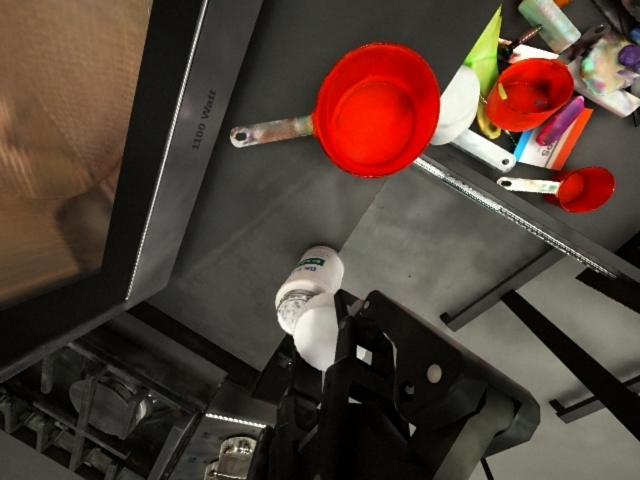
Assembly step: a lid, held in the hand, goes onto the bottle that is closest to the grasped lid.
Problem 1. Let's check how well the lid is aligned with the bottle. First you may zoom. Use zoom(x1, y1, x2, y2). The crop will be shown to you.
zoom(250, 230, 460, 440)
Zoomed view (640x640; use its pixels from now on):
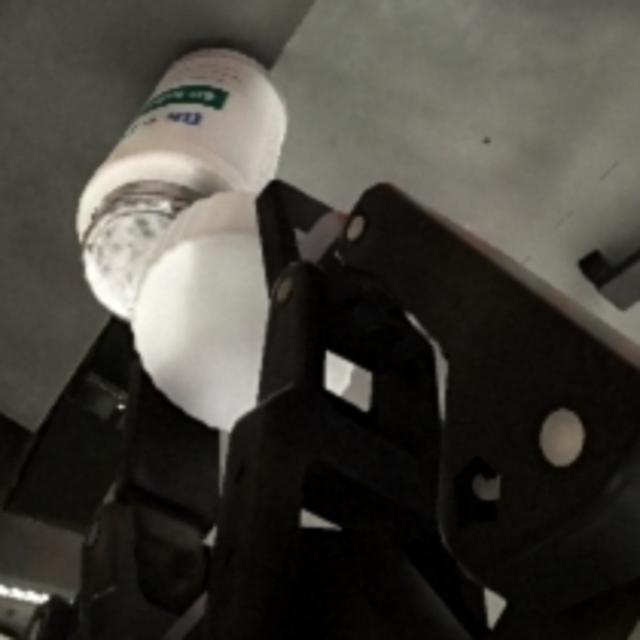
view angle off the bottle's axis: 39.7°
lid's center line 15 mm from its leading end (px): (243, 324)
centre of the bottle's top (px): (152, 268)
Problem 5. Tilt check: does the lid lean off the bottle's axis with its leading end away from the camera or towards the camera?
away
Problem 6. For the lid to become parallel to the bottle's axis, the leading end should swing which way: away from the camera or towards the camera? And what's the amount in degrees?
towards, 6.8°
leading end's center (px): (252, 288)
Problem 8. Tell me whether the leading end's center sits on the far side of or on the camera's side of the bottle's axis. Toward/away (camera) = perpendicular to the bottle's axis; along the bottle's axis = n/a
camera's side
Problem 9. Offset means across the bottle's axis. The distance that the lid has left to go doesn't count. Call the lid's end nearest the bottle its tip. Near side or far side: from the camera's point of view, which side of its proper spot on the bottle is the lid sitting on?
Near side
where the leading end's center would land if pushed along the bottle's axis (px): (256, 272)
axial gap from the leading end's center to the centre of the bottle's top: 6 mm
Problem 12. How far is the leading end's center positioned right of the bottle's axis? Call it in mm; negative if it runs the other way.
25
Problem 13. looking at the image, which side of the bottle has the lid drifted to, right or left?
right
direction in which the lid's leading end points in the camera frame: [0.19, -0.18, 0.97]
